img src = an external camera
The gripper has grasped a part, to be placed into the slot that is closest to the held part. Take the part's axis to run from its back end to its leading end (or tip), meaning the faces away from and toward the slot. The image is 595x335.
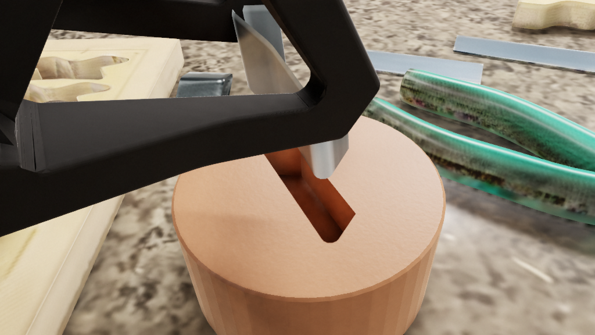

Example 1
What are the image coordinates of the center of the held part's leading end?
(297, 118)
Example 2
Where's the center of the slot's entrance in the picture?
(307, 182)
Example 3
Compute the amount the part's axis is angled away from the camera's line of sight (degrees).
51
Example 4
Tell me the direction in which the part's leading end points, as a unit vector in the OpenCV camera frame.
[0.11, 0.70, 0.70]
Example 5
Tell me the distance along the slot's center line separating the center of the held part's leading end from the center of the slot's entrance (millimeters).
25
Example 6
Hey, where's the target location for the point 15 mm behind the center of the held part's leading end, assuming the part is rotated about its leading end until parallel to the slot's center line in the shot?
(294, 68)
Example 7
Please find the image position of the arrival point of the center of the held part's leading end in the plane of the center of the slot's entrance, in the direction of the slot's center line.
(300, 186)
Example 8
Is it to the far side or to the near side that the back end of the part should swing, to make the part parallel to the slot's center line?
far side
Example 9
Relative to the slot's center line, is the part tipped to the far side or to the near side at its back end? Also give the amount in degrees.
4° to the near side
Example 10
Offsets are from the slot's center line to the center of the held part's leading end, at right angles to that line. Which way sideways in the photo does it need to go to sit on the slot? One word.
right
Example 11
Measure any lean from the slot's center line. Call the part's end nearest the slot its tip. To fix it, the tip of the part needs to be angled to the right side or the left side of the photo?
It needs to be angled to the left side.
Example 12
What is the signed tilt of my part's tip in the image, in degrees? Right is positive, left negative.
4°
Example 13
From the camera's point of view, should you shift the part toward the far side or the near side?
The far side
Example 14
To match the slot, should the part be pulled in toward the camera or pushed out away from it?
Pushed out
